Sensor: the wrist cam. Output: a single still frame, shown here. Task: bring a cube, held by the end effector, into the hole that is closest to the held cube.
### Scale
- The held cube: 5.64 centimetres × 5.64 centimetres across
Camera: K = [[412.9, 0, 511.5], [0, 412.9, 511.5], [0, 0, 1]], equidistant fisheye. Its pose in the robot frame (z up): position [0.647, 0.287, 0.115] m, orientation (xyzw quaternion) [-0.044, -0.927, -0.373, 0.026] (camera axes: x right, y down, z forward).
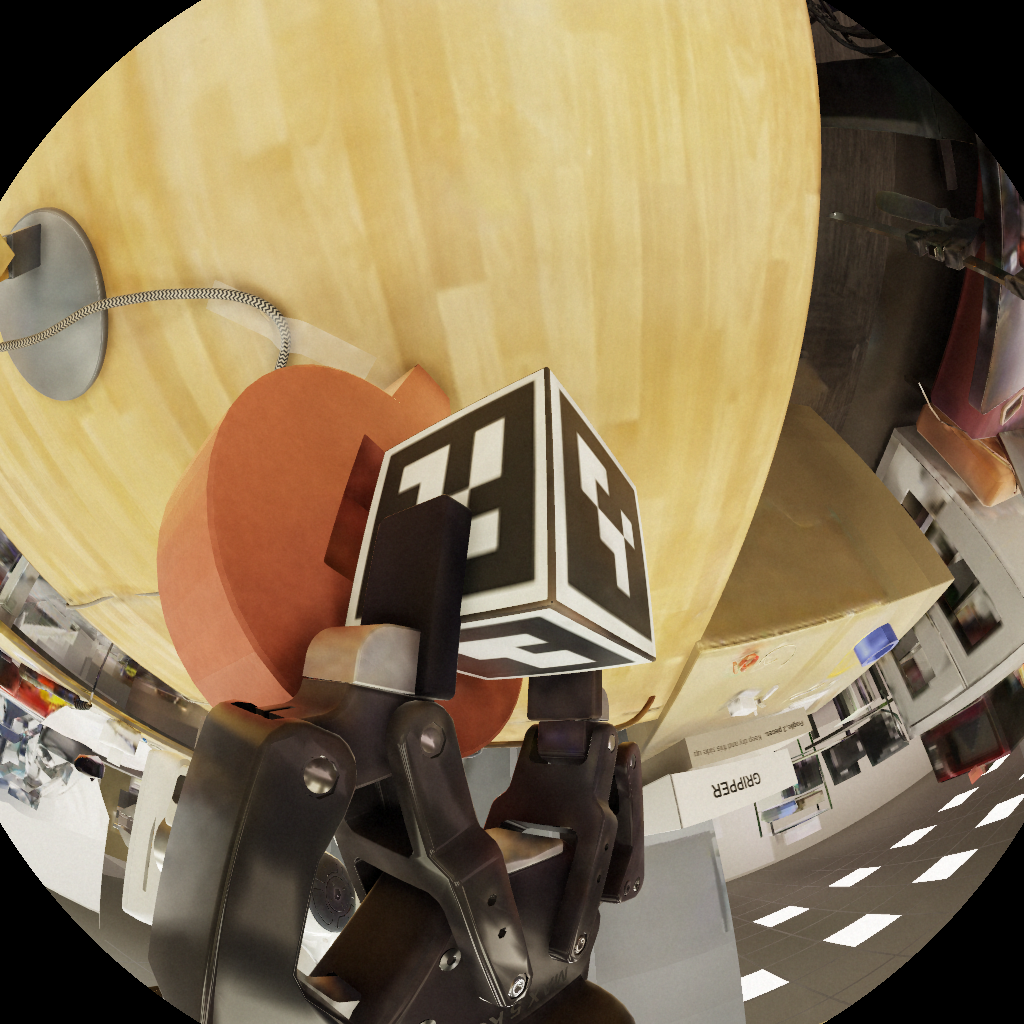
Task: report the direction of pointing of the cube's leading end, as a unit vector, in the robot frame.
[0.84, 0.49, -0.23]
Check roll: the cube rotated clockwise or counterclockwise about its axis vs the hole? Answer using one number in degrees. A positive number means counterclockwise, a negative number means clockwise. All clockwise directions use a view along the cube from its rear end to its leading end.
8
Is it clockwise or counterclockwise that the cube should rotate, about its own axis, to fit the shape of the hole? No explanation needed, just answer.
clockwise
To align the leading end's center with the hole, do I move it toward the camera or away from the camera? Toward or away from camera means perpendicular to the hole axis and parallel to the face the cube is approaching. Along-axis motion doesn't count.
away
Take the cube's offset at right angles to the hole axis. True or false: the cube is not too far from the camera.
True
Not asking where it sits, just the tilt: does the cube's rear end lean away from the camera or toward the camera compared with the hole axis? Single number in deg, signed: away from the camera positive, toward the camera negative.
-11
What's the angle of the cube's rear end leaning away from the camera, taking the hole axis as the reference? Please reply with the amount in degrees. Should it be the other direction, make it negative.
-11
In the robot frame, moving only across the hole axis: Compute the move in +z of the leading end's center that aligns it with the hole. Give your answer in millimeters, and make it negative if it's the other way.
-15.5
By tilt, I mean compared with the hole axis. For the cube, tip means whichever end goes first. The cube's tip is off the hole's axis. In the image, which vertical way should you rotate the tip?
Down
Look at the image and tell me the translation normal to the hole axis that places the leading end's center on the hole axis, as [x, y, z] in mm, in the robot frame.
[1.9, -3.4, -15.5]
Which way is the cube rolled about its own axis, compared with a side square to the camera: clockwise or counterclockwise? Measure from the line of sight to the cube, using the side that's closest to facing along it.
clockwise
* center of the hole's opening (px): [411, 539]
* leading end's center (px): [435, 572]
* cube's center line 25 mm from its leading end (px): [502, 554]
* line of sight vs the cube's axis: 48°
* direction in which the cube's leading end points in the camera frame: [-0.82, 0.28, 0.50]
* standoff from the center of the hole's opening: 8.2 mm
